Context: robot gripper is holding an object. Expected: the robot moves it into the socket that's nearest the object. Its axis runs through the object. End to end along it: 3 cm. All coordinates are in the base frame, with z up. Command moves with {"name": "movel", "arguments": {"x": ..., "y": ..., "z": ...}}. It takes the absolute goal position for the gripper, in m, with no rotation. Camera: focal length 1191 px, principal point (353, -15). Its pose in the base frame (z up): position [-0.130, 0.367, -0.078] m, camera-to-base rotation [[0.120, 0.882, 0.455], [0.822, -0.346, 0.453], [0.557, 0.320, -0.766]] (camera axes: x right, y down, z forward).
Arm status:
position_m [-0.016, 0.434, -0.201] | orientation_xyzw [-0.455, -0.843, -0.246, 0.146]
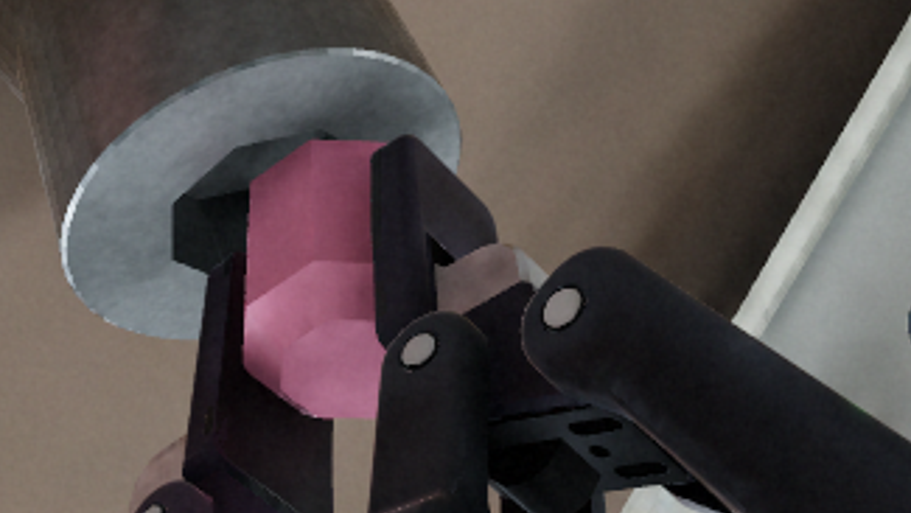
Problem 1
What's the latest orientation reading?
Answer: [-0.455, -0.843, -0.246, 0.146]
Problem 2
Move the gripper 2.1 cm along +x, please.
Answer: {"name": "movel", "arguments": {"x": 0.005, "y": 0.434, "z": -0.201}}
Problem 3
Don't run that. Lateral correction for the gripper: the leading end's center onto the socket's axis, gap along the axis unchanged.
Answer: {"name": "movel", "arguments": {"x": -0.013, "y": 0.426, "z": -0.204}}
